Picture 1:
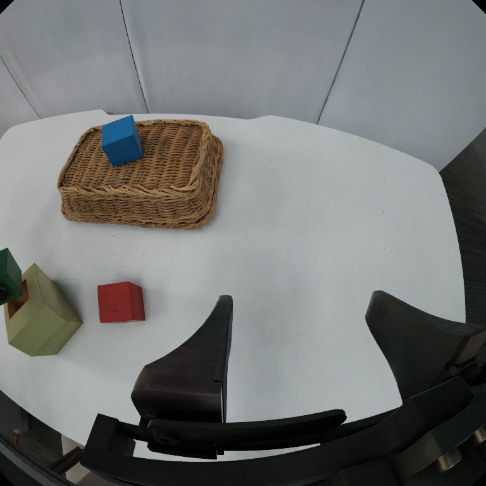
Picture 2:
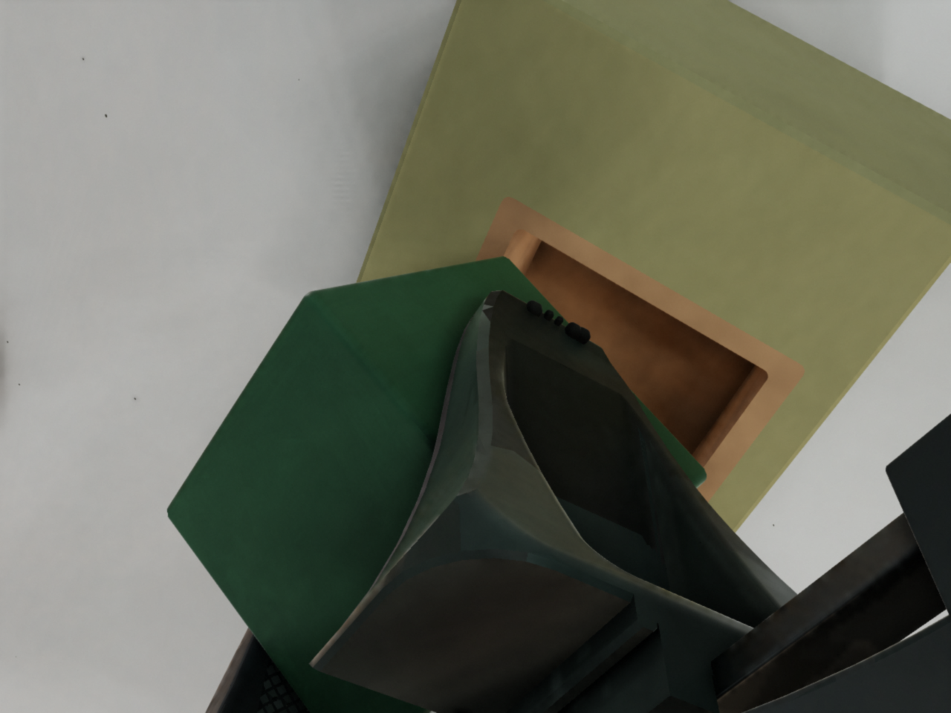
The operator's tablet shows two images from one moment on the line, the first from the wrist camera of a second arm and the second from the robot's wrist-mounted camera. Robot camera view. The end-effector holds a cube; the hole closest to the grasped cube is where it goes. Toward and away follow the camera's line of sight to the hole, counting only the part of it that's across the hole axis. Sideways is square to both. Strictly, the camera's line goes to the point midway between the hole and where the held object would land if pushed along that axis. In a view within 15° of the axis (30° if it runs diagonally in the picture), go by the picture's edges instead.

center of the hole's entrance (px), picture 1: (17, 298)
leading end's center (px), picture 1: (9, 288)
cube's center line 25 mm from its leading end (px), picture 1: (1, 277)
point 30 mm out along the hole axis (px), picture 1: (3, 286)
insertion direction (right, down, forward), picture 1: [0.09, 0.67, 0.74]
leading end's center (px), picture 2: (520, 452)
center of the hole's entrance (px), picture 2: (582, 400)
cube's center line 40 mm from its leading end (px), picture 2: (373, 525)
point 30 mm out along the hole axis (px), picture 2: (521, 490)
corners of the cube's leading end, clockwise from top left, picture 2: (507, 250), (713, 473), (532, 641), (365, 436)
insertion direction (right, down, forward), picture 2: [0.41, -0.46, 0.79]
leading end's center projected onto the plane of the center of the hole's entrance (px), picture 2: (561, 395)
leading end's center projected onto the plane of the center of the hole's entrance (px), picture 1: (18, 296)
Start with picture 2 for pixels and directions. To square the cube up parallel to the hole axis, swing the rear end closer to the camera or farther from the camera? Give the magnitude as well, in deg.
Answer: farther, 8°
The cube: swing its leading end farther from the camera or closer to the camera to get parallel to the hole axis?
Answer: closer
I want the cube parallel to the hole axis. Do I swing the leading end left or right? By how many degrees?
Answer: left, 16°
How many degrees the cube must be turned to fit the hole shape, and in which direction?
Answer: 9° counterclockwise
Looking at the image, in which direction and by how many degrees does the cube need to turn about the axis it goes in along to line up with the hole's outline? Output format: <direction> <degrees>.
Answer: counterclockwise 9
